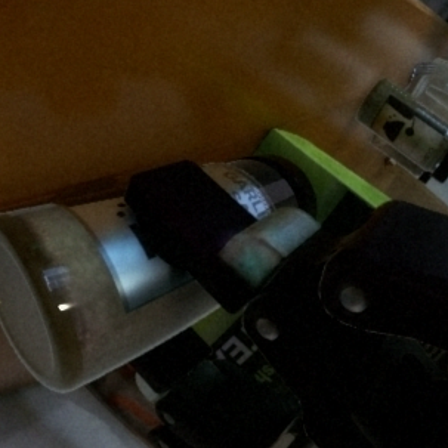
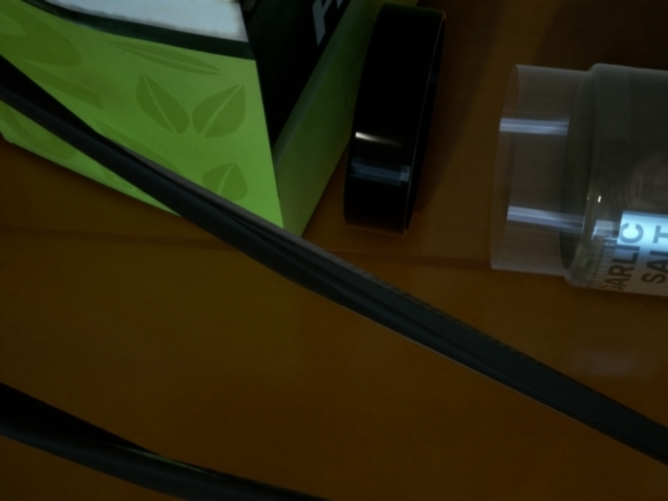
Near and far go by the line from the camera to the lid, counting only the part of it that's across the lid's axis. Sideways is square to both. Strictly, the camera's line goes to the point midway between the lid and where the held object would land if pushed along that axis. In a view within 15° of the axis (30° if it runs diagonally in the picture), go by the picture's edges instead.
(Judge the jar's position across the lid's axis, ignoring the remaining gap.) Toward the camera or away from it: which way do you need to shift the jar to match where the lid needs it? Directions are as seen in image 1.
Away
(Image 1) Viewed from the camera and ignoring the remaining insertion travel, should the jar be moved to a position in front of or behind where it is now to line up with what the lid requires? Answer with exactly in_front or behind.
behind
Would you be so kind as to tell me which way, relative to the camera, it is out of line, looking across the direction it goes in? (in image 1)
Toward the camera
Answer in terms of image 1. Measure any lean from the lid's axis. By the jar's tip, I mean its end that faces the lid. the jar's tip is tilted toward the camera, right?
yes
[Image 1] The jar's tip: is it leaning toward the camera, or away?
toward
